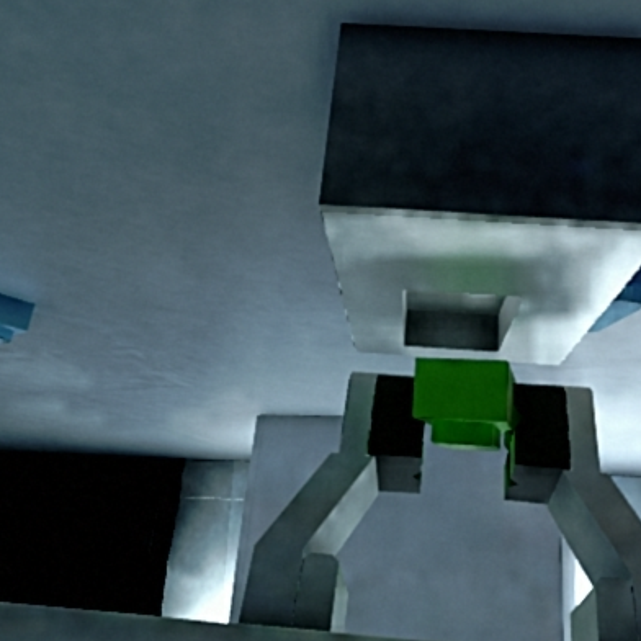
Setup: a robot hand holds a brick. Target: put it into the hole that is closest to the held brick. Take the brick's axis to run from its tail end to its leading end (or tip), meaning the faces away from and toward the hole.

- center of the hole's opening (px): (456, 324)
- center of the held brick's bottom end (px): (470, 371)
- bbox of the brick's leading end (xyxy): [414, 356, 517, 383]
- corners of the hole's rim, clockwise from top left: (402, 289), (523, 296), (498, 352), (403, 346)
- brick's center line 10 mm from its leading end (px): (468, 425)
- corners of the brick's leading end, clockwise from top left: (414, 356), (508, 360), (517, 383), (441, 380)
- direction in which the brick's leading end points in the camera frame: [0.06, -0.96, 0.27]
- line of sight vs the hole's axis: 73 degrees
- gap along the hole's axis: 9 mm
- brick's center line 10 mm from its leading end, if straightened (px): (469, 424)
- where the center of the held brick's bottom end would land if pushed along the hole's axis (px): (472, 327)
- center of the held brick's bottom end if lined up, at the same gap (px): (454, 368)

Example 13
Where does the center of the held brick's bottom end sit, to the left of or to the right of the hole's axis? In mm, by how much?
3 mm right

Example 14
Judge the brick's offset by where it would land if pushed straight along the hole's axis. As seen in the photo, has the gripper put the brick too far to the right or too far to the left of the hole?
It has put it too far to the right.

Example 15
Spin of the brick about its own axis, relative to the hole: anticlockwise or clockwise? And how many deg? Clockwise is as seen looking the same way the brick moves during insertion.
11 degrees anticlockwise

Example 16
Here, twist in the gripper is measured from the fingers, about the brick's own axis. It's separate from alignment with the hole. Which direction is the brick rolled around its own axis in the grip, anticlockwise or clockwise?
anticlockwise

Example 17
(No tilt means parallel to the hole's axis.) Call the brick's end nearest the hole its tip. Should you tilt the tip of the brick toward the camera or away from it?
away

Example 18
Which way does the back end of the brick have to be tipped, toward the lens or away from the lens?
Toward the lens
